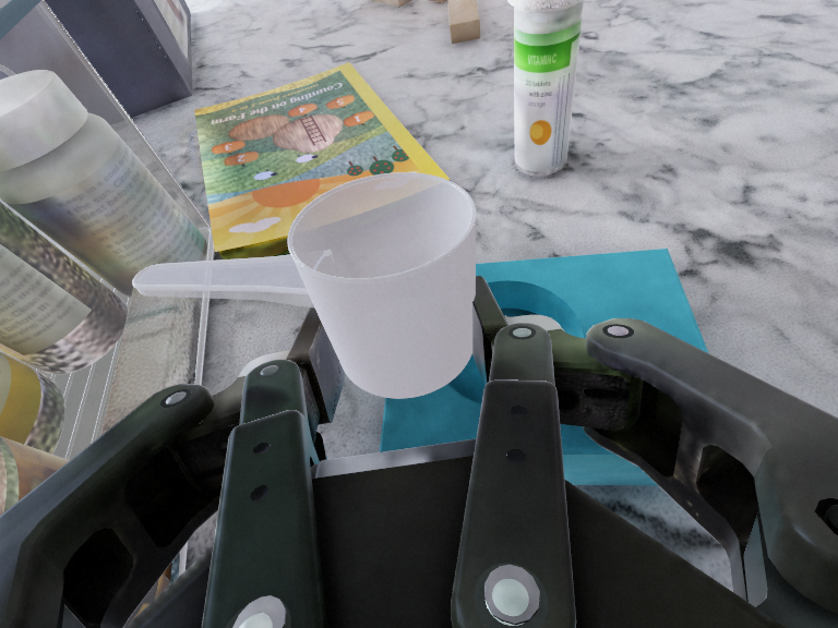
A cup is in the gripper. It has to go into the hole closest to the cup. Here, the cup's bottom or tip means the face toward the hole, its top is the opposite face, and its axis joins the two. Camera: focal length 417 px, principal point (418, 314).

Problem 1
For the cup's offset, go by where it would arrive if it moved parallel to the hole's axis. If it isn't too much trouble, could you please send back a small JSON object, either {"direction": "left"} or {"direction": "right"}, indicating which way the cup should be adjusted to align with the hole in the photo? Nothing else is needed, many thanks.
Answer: {"direction": "right"}
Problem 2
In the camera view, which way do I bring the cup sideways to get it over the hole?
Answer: To the right
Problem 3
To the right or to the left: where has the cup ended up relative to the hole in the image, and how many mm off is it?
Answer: To the left, 31.9 mm
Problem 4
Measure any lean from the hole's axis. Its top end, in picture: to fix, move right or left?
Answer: left
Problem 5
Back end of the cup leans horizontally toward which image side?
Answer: Right
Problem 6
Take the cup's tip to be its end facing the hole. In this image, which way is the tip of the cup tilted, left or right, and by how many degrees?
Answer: Left, 5 degrees
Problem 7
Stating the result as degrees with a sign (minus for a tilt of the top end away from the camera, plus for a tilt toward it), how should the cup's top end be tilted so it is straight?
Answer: +8°
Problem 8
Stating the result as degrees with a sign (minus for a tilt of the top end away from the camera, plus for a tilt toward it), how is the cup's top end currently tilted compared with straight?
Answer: -8°
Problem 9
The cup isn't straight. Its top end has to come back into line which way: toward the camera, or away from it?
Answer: toward
